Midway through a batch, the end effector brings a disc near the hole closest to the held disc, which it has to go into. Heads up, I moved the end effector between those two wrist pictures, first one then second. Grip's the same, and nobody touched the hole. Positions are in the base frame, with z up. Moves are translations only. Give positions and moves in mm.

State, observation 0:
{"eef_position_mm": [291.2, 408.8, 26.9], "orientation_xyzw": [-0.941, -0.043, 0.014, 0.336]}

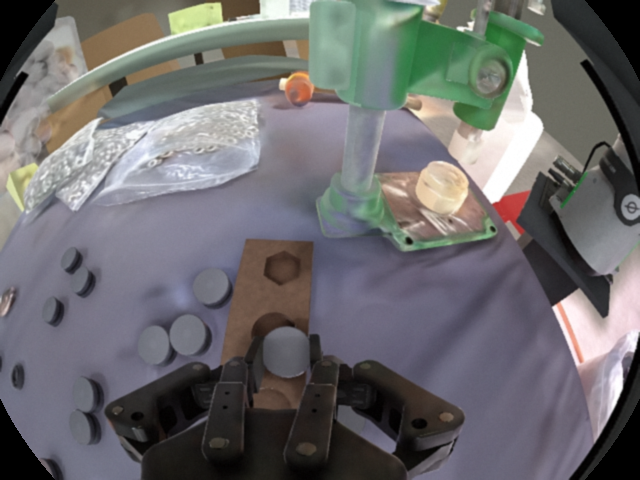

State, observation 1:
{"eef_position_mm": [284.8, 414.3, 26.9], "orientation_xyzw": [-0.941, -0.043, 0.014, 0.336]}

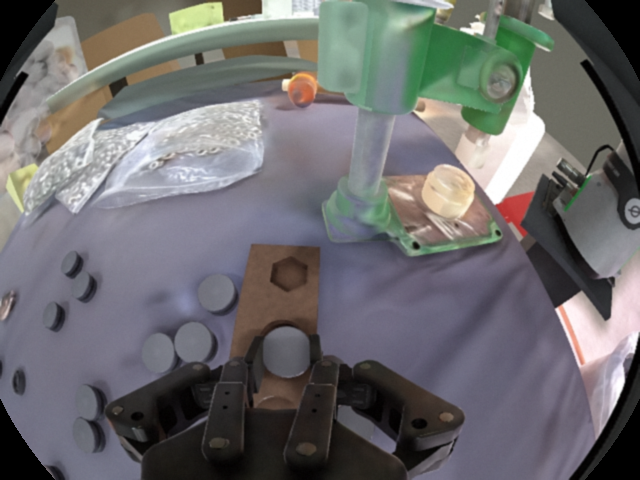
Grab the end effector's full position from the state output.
[284.8, 414.3, 26.9]

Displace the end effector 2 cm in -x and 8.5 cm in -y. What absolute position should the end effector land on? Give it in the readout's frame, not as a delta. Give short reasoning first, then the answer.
Now at [284.8, 414.3, 26.9]
Move by [-20.0, -85.0, 0.0]
x: 284.8 - 20.0 = 264.8
y: 414.3 - 85.0 = 329.3
z: 26.9 + 0.0 = 26.9
Answer: [264.8, 329.3, 26.9]

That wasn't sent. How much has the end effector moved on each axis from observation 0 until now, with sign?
[-6.4, 5.5, 0.0]
